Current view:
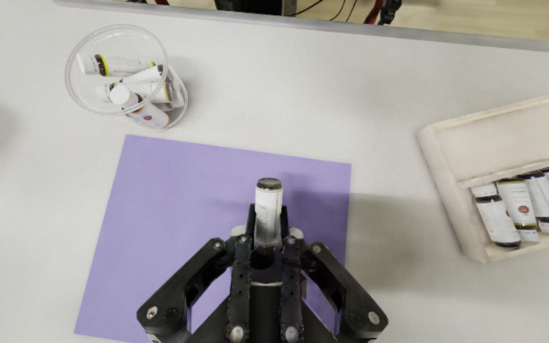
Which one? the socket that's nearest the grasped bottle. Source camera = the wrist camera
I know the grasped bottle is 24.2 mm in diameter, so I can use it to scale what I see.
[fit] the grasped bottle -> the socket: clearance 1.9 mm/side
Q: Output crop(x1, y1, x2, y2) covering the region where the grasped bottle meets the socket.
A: crop(200, 160, 350, 310)
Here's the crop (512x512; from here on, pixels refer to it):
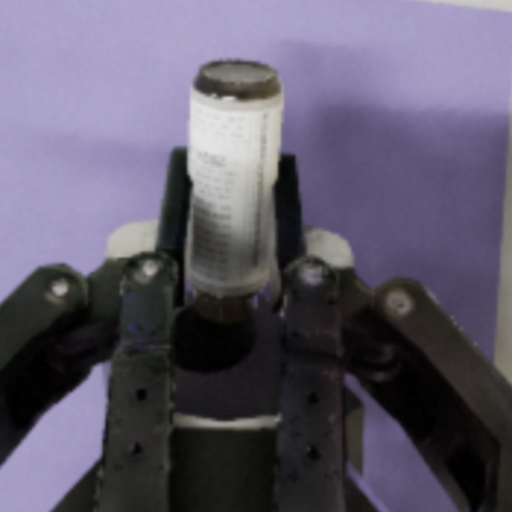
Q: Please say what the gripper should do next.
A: Swing the grasped bottle's rear end 6.0 degrees left and 3.0 degrees closer to the camera, pivoting on its leading end. Shift the grasped bottle 5 mm left. Then push it straight in.
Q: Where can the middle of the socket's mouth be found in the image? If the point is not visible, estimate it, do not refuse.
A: (210, 334)
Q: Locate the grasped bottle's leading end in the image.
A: (225, 301)
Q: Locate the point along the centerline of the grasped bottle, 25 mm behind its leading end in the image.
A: (229, 224)
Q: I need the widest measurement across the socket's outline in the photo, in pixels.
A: 95
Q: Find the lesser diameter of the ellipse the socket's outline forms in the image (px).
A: 71
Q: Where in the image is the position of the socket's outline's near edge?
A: (212, 373)
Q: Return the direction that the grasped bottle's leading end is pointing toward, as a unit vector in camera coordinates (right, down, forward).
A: [-0.06, 0.97, 0.25]
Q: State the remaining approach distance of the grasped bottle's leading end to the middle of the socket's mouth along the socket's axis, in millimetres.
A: 12 mm
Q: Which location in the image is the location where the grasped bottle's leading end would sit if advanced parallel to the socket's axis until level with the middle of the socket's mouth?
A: (227, 334)
